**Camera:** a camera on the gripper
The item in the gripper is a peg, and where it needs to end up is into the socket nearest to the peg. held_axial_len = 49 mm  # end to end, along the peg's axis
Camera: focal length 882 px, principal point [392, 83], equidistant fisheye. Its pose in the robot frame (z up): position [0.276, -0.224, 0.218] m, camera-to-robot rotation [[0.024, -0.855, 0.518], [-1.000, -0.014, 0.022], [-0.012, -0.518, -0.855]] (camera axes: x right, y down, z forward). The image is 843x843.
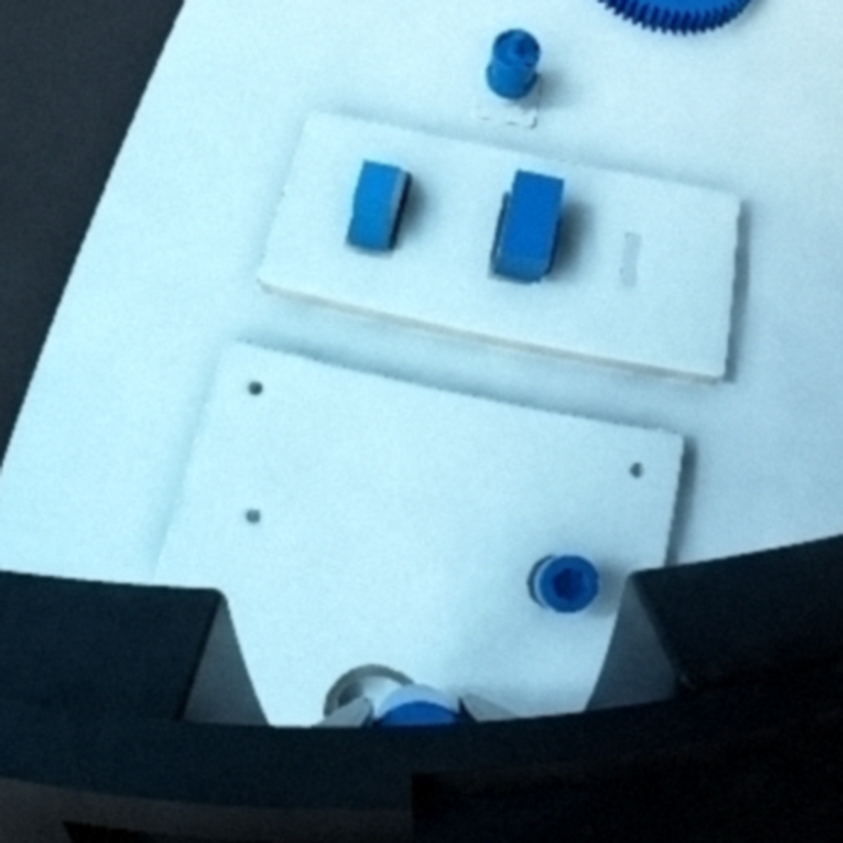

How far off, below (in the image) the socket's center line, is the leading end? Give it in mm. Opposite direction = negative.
-1

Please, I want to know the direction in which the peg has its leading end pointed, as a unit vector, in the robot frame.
[-0.08, -0.01, -1.00]

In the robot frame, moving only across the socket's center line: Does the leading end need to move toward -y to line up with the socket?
No

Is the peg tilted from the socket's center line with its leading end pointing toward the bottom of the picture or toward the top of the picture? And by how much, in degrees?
4 degrees down

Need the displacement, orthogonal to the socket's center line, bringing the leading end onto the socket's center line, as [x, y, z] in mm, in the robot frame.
[-1.2, 8.6, 0.0]

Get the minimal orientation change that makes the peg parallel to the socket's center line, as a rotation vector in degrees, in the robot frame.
[0, -4, 0]

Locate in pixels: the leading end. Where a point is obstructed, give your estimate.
[416, 720]

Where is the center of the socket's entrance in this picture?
[374, 712]

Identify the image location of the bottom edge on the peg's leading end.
[416, 756]

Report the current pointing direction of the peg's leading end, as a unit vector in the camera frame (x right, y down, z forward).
[0.02, 0.58, 0.81]

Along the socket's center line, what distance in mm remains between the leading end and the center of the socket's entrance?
Hard to tell from nearly end-on: probably 9 to 31 mm. A look from the side would help.

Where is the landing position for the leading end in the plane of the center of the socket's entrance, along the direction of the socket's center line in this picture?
[415, 708]

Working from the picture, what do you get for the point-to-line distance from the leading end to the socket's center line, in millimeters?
9
